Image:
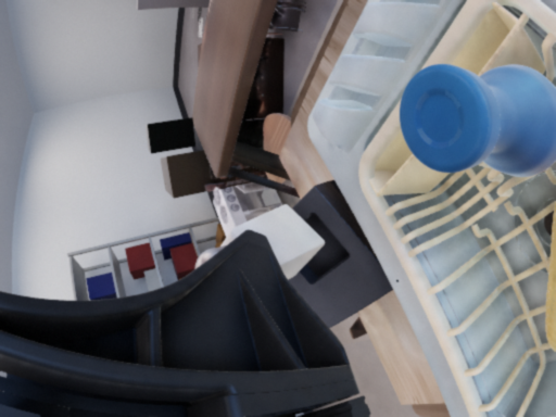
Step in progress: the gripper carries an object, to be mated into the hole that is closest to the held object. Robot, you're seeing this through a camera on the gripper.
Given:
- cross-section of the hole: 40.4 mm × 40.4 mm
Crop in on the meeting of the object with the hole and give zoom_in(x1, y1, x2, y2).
zoom_in(200, 120, 410, 330)
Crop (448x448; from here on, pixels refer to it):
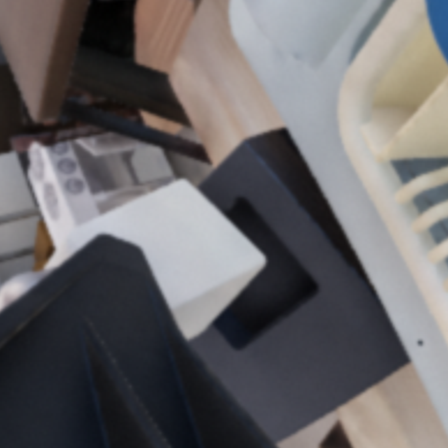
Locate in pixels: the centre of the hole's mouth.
x=239, y=277
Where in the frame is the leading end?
x=192, y=257
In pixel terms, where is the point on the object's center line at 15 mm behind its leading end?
x=167, y=270
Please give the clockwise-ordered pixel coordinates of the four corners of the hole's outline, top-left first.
x=164, y=264, x=240, y=192, x=322, y=289, x=237, y=353
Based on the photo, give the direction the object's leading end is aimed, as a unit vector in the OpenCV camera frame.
[0.50, -0.14, 0.86]
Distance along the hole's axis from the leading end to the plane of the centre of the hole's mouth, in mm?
18.6 mm
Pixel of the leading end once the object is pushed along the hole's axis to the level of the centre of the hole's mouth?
x=217, y=241
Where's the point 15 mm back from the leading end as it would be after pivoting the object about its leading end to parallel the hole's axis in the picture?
x=168, y=273
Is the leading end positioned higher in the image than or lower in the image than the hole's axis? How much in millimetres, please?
Higher, 11.1 mm
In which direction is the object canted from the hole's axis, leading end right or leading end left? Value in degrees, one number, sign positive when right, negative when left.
1
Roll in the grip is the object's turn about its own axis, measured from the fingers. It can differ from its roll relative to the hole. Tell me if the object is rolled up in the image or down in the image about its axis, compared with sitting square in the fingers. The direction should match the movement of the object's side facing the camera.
Up
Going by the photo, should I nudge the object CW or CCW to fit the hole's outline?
Nudge it 7° CW.
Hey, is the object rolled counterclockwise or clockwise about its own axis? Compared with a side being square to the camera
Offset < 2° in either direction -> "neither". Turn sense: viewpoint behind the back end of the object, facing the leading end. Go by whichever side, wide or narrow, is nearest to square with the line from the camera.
Counterclockwise
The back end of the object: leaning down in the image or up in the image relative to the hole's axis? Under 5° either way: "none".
none
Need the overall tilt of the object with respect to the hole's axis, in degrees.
3°
